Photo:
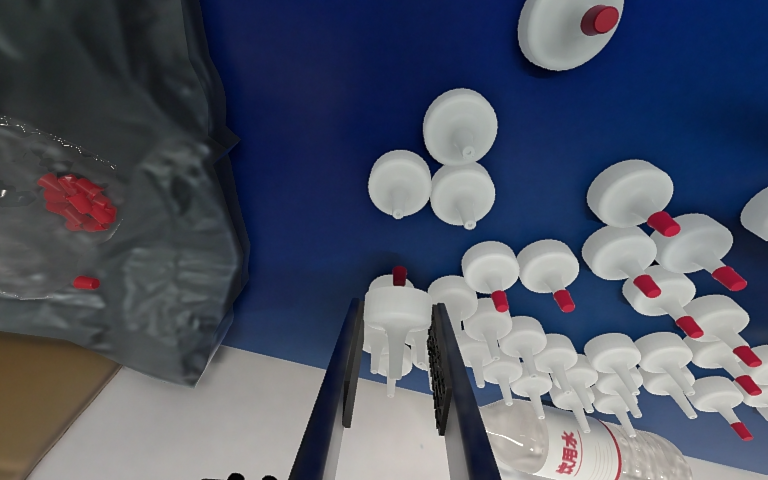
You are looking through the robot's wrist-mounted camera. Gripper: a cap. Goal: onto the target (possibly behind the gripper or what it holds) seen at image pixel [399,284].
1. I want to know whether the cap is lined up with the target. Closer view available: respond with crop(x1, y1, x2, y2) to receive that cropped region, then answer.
crop(320, 250, 460, 390)
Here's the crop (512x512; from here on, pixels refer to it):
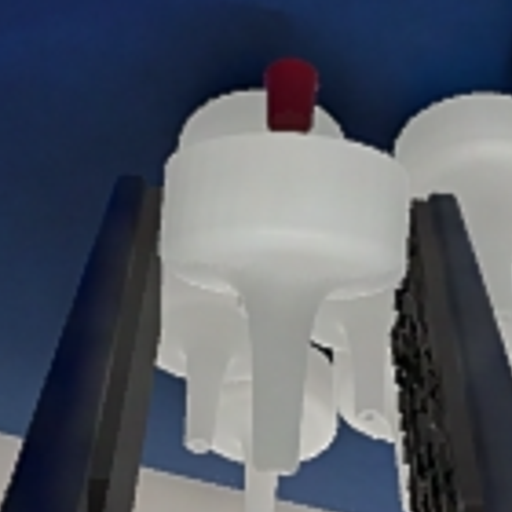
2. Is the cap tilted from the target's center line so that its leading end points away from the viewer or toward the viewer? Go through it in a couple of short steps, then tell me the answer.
If it were straight, the cap would be seen about 47° from end-on
It's seen about 72° from end-on
Its back end leans 72 - 47 = 25° away from the viewer, so its leading end points toward the viewer
Answer: Toward
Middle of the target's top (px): x=289, y=126
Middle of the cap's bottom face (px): x=286, y=174
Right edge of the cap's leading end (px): x=408, y=180
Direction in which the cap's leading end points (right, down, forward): [0.06, -0.87, 0.48]
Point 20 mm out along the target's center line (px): x=284, y=234
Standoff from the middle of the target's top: 9.6 mm
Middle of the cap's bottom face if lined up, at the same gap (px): x=287, y=175
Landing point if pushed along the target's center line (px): x=288, y=125
